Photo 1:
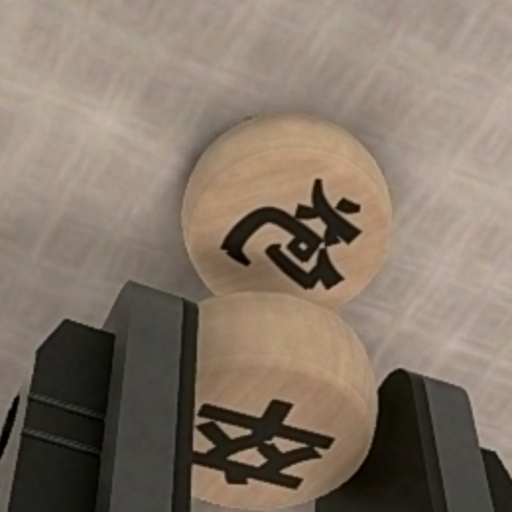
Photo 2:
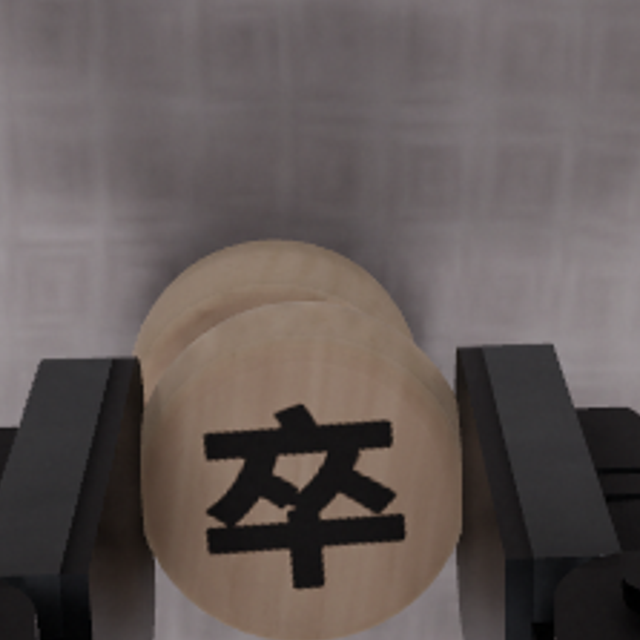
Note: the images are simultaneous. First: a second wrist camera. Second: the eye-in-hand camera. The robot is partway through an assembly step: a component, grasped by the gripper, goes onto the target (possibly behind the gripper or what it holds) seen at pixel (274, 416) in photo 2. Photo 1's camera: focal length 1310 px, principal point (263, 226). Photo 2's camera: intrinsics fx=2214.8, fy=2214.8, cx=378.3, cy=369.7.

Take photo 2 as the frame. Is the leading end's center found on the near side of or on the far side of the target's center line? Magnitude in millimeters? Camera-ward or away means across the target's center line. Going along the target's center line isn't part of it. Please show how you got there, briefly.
Photo 2: leading end at (303, 445), target at (274, 416)
Photo 1: leading end at (257, 363), target at (291, 242)
Let g be the gap along the axis, d the offset away from photo 2's camera, and s the offset to the right in photo 2
s ≈ 2.4 mm
In photo 2 it looks 2.1 mm out along the axis: 0.49 g + 0.87 d - 0.01 s = 2.1
In photo 1 it looks 11.9 mm out along the axis: 0.55 g - 0.66 d - 0.51 s = 11.9
Solving: g = 16.0 mm, d = -6.6 mm
Answer: near side, 6.6 mm

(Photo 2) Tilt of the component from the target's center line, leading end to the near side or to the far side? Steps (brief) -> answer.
If it were straight, the component would be seen about 30° from end-on
It's seen about 20° from end-on
Its back end leans 30 - 20 = 10° to the near side, so its leading end points to the far side
Answer: far side

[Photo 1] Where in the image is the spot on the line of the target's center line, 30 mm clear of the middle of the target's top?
(323, 412)

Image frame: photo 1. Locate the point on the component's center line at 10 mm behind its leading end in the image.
(256, 437)

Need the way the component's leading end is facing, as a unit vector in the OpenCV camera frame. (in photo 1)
[0.00, -0.66, 0.75]

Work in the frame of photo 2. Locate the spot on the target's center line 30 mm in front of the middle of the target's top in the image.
(264, 625)

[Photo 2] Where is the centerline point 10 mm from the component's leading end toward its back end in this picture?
(303, 494)

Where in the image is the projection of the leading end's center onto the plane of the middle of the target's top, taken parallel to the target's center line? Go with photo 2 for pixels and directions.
(305, 347)

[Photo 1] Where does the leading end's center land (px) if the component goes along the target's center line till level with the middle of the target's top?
(246, 279)
